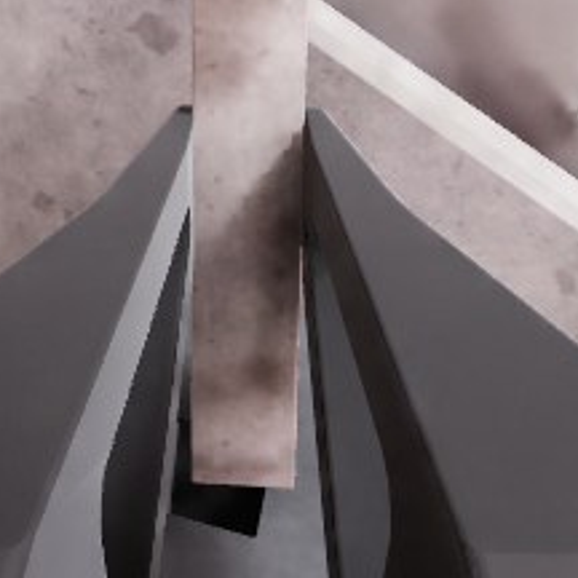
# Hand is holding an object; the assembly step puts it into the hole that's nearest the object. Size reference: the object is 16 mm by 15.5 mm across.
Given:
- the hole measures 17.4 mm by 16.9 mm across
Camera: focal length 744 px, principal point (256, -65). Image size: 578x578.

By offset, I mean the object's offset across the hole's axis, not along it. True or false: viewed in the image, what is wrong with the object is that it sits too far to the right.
True

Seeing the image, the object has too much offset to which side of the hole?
The right

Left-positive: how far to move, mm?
4.3 mm

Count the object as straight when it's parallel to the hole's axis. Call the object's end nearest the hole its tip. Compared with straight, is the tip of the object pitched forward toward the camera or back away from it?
The tip is pitched forward toward the camera.

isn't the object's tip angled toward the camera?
yes

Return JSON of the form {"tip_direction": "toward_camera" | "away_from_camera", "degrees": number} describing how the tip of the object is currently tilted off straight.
{"tip_direction": "toward_camera", "degrees": 4}

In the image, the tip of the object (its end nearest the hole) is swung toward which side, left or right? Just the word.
right

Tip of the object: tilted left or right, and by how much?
Right by 6°

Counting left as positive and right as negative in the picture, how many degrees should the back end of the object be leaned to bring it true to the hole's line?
-6°

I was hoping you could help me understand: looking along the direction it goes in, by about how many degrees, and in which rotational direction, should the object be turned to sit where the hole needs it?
9° clockwise

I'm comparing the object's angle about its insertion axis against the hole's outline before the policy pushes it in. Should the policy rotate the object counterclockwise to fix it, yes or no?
No.

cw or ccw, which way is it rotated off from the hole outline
ccw
